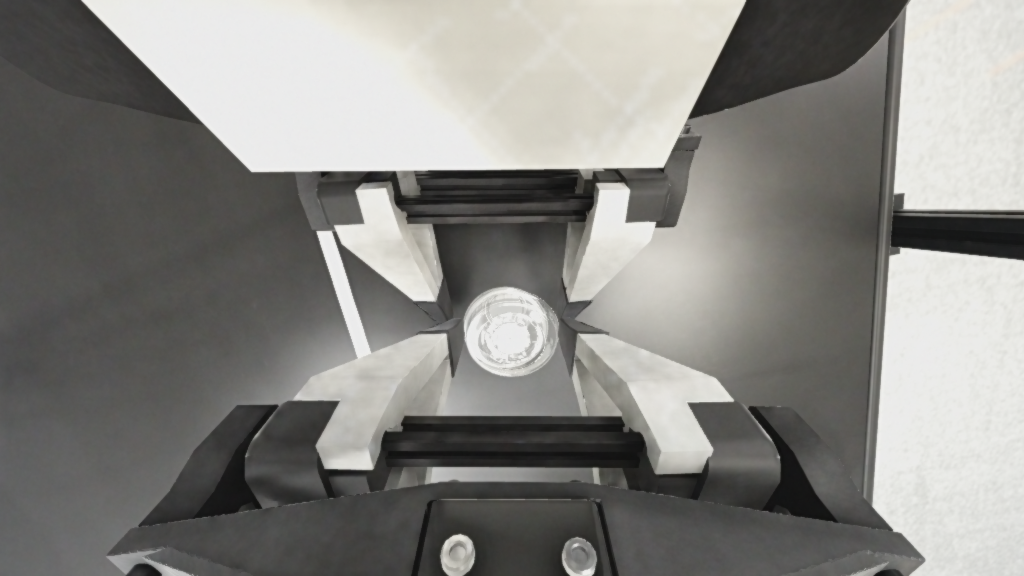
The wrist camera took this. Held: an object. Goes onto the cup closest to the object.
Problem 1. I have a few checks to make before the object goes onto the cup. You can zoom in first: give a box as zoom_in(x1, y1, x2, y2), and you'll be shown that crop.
zoom_in(410, 270, 580, 440)
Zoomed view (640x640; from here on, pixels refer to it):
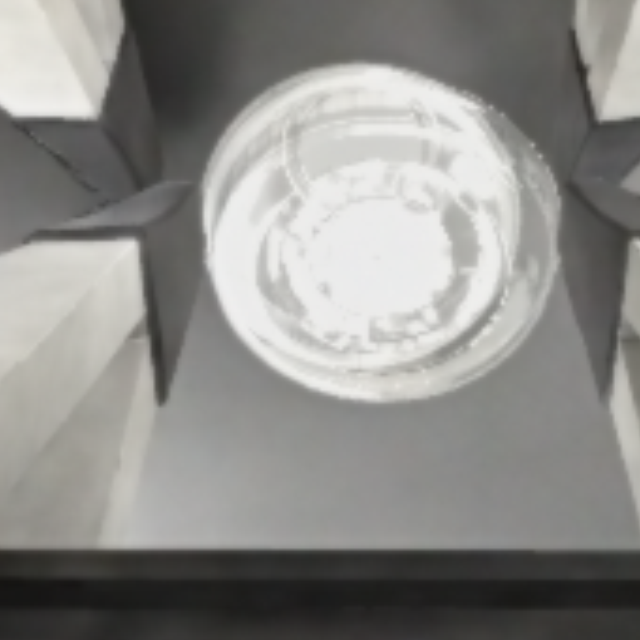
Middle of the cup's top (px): (359, 223)
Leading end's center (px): (382, 238)
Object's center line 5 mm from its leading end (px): (381, 259)
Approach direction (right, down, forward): [-0.01, -0.23, 0.97]
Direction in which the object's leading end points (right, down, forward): [0.00, -0.44, 0.90]
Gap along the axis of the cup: 5.7 mm
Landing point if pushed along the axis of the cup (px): (381, 222)
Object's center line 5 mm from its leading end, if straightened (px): (382, 252)

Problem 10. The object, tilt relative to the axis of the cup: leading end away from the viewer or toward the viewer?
Toward

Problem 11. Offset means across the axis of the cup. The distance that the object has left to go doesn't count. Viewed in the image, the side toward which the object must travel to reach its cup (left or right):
Left

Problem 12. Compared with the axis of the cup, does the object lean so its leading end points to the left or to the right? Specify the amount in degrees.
Right, 0.9°
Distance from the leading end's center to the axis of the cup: 3.0 mm
